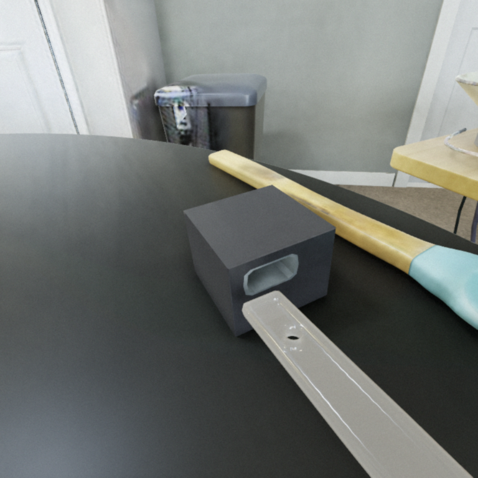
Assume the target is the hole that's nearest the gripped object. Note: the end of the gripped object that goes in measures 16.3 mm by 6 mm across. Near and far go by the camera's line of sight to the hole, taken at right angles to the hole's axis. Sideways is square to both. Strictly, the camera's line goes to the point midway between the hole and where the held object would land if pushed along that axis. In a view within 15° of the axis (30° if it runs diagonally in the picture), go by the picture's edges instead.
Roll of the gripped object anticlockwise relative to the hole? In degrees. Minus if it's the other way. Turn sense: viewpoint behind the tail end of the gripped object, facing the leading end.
-3
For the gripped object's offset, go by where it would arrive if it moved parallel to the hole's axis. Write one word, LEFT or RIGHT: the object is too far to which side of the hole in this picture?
LEFT
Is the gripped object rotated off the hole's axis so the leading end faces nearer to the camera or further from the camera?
further
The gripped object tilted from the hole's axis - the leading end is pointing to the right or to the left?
left
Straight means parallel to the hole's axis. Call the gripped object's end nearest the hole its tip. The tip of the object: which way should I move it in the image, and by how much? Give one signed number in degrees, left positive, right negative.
-3°
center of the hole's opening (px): (271, 274)
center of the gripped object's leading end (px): (259, 300)
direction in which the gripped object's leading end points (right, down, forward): [-0.46, -0.42, 0.78]
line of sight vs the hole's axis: 51°
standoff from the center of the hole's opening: 7.4 mm
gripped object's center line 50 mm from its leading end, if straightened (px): (365, 434)
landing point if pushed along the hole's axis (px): (249, 288)
